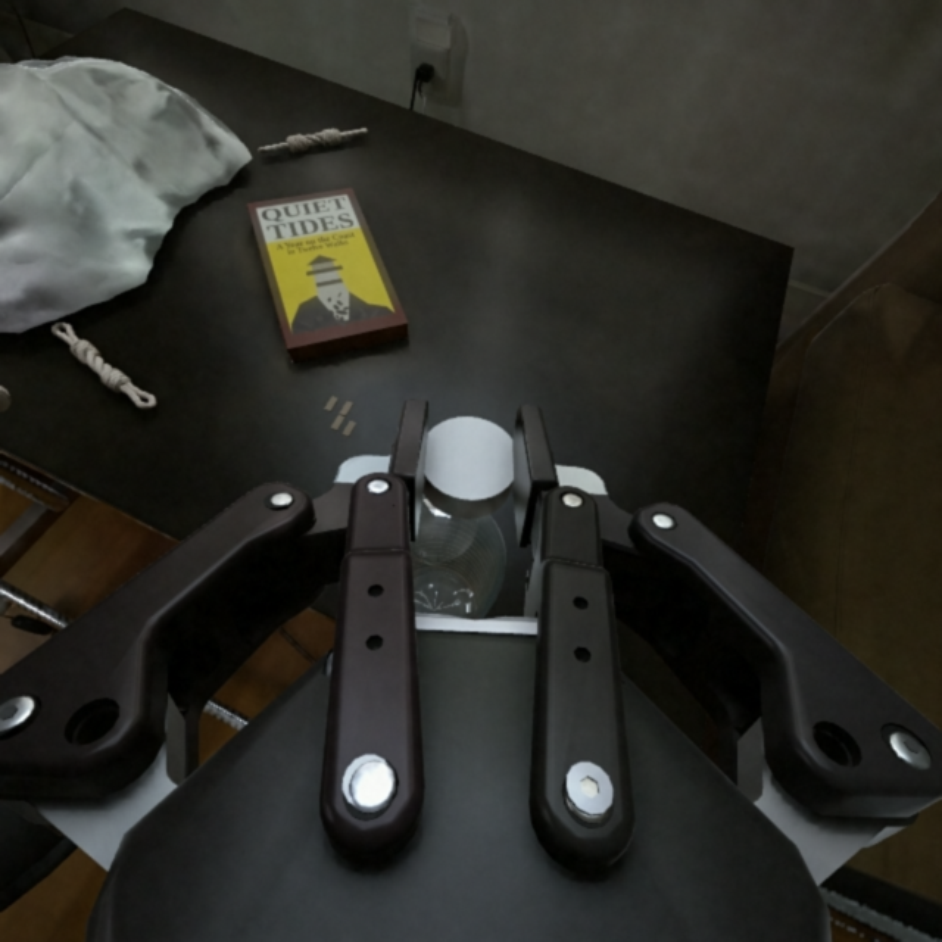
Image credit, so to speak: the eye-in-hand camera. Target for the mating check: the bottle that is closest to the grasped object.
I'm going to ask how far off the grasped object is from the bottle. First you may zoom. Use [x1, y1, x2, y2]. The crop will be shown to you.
[340, 340, 550, 550]
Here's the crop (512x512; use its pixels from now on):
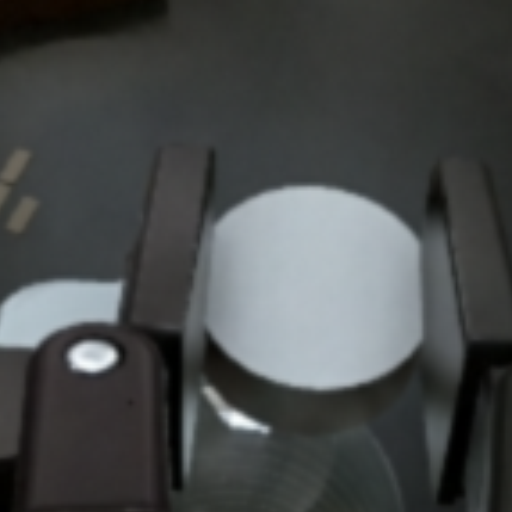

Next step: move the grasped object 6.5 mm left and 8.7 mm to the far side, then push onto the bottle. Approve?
Not yet. That move goes the wrong way. Swing the grasped object's upper end 7° to the near side, pivoting on its leading end. Move the grasped object 6.5 mm left and 8.7 mm to the near side. Then push it straight on.
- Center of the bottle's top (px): (246, 435)
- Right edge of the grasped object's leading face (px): (419, 347)
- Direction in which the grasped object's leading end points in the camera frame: [-0.09, 0.53, 0.84]
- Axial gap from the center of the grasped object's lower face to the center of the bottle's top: 17.2 mm
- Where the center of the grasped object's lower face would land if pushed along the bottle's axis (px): (298, 383)
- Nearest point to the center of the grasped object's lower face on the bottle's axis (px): (249, 389)
